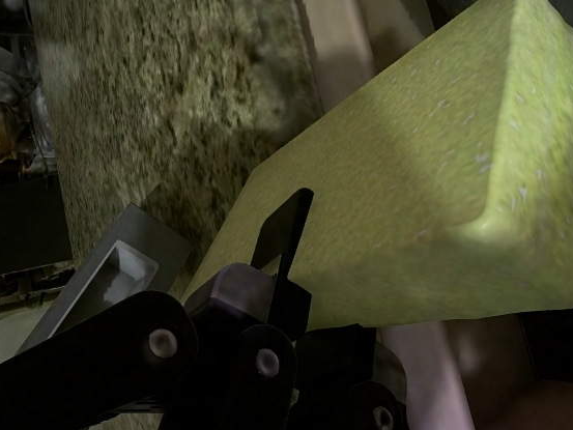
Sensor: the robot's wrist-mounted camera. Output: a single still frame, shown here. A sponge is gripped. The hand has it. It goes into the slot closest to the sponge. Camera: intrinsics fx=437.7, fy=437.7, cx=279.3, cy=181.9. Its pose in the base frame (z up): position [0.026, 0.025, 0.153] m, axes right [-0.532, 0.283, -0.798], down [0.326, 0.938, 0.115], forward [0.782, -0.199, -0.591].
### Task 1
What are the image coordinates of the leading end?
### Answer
(239, 250)
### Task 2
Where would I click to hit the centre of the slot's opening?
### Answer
(98, 314)
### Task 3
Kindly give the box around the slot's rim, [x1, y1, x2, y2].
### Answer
[27, 243, 156, 396]
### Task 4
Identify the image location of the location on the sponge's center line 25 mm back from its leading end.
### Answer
(273, 234)
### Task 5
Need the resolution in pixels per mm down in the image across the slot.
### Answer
2.0
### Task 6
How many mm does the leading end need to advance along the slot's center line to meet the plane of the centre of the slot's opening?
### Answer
Hard to tell from nearly end-on: roughly 94 to 120 mm. A look from the side would help.
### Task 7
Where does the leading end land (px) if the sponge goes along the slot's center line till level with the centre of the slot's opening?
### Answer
(155, 288)
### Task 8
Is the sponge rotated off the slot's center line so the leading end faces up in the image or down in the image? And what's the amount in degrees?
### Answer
1 deg down
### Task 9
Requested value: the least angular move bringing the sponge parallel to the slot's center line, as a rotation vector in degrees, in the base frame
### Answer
[0, 0, -1]
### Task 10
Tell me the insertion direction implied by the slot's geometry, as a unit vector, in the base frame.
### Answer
[1.00, 0.00, 0.00]
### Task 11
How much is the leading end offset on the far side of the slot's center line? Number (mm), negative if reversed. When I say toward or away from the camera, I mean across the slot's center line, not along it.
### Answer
31.9
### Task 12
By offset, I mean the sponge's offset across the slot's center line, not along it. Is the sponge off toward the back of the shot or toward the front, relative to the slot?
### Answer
Toward the back
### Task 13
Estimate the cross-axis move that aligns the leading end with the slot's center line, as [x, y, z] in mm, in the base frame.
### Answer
[0.0, 5.7, 31.4]
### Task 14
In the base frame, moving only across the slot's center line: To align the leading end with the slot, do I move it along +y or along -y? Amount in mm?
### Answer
5.7 mm +y
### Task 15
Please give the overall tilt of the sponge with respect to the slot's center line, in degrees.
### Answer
1
